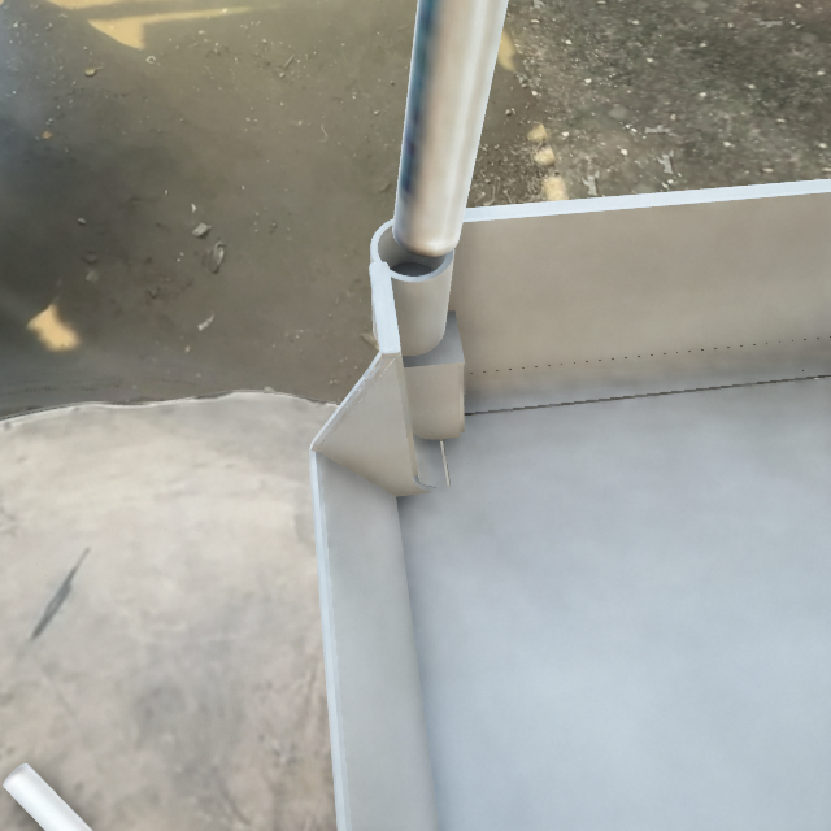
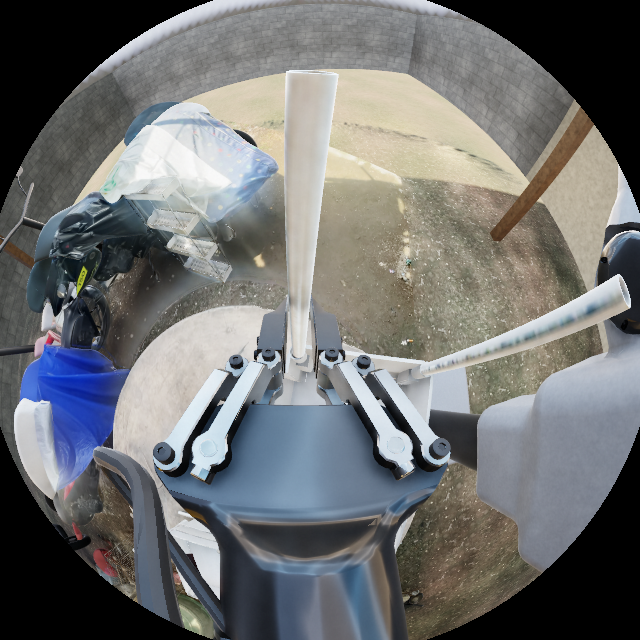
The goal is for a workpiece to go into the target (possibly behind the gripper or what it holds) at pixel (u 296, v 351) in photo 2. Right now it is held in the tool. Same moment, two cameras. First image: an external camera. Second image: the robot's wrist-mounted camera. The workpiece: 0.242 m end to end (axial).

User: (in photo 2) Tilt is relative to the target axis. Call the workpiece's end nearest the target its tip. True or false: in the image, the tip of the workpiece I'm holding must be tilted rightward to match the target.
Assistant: True
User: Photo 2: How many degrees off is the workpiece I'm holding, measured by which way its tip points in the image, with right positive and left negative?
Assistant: -7°
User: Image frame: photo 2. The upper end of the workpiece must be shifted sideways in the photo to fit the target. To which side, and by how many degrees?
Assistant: Left, 7°
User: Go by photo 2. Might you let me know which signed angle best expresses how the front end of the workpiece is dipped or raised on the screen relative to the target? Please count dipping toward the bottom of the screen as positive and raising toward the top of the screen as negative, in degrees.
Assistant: +8°
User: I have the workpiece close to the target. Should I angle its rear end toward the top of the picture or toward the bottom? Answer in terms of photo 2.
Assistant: Bottom
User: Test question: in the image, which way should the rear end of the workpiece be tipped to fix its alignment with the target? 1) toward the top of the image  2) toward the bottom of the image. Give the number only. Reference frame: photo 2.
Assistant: 2
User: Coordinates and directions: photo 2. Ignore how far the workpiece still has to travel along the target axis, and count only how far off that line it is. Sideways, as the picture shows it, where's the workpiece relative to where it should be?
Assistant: Too far right
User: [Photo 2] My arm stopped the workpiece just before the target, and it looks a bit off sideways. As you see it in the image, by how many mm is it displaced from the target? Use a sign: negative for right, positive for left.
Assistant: -2.7 mm
